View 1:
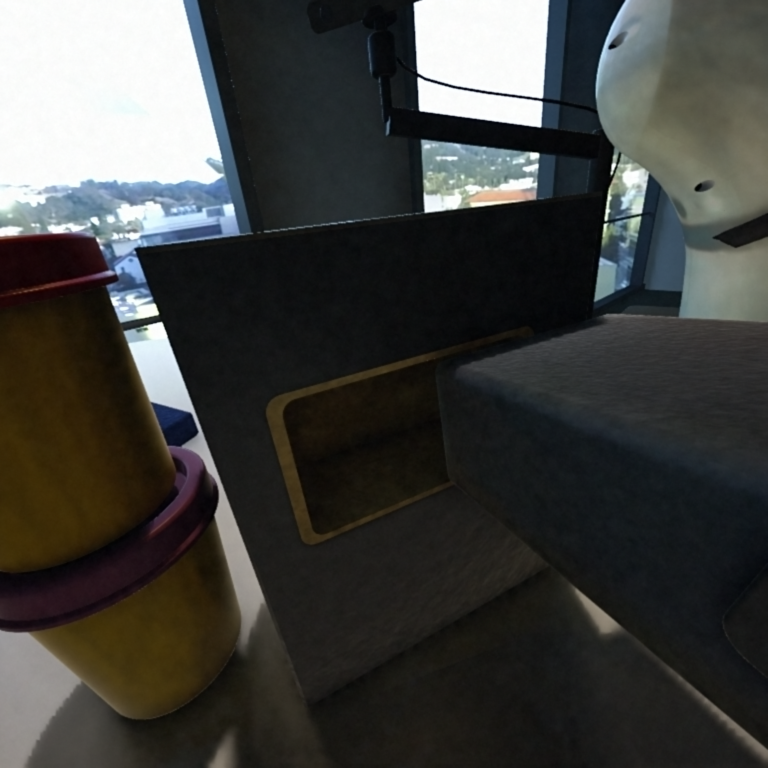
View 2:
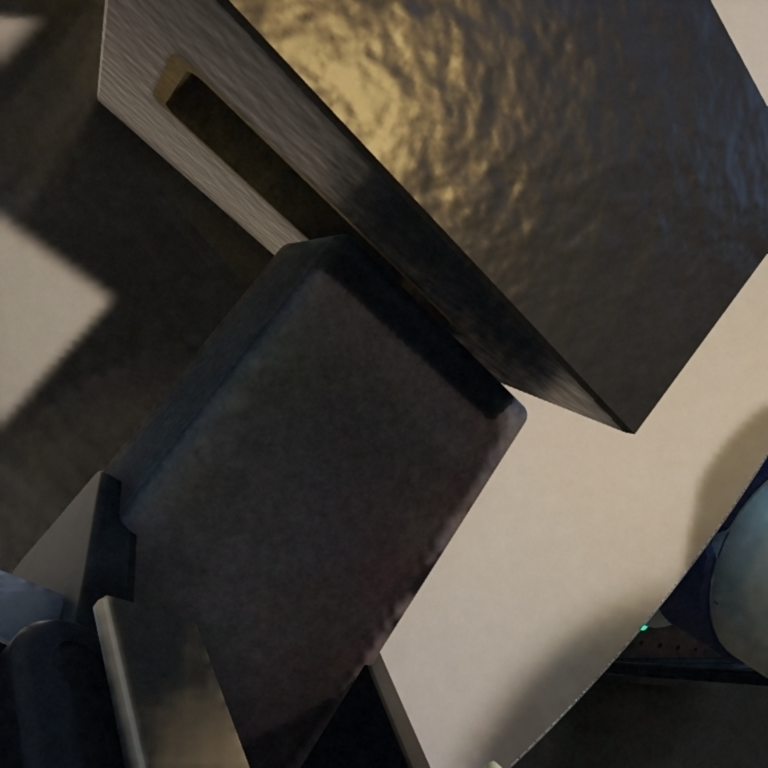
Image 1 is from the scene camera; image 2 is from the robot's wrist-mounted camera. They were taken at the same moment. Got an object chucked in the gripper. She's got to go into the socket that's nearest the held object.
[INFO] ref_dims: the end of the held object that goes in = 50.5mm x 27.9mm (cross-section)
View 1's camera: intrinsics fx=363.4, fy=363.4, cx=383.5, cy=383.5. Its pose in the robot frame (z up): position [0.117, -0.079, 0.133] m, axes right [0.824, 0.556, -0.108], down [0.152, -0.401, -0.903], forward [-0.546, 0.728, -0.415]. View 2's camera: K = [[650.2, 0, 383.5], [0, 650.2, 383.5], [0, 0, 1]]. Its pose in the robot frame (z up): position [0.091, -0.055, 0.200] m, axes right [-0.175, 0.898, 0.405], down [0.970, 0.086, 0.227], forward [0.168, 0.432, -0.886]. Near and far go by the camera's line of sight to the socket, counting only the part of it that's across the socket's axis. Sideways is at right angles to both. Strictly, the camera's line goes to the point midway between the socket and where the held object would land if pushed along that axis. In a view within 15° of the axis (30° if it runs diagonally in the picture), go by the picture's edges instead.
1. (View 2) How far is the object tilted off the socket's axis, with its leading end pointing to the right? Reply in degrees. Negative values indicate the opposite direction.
-2
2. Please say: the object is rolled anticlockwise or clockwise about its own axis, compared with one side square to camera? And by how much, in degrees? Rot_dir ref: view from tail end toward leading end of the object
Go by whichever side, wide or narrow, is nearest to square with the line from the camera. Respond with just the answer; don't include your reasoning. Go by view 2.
clockwise, 27 degrees
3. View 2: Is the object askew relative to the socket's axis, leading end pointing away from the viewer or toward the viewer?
away
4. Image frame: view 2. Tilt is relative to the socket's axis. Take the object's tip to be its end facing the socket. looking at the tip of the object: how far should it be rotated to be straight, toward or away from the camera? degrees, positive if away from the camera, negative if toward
-7°
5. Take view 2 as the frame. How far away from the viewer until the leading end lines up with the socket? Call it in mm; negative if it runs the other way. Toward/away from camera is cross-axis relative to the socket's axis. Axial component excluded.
-7.3
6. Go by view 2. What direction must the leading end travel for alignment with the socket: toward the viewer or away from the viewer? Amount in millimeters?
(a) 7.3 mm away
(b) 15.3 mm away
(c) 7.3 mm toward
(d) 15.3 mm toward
c
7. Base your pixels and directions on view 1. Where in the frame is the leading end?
(529, 392)
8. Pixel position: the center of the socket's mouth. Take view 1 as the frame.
(423, 432)
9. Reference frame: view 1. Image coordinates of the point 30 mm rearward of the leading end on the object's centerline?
(671, 439)
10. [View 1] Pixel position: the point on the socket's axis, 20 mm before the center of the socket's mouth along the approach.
(485, 486)
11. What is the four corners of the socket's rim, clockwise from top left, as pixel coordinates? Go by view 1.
(279, 402), (525, 332), (519, 451), (314, 539)
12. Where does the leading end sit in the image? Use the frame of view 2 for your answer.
(411, 324)
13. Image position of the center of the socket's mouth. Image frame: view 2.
(307, 214)
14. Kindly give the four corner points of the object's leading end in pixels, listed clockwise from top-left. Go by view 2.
(286, 238), (349, 226), (536, 412), (452, 391)
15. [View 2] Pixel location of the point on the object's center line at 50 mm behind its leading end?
(248, 554)
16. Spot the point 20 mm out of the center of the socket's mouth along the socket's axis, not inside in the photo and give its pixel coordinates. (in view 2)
(232, 306)
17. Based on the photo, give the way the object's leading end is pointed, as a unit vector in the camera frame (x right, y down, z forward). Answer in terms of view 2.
[0.57, -0.80, 0.19]
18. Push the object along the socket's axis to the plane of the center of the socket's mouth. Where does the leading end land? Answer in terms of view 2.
(417, 316)
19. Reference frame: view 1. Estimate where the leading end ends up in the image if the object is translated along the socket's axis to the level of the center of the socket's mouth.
(522, 389)
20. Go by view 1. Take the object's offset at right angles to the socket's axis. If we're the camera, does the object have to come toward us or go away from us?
toward us
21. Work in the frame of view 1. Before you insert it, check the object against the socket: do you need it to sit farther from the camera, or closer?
Closer
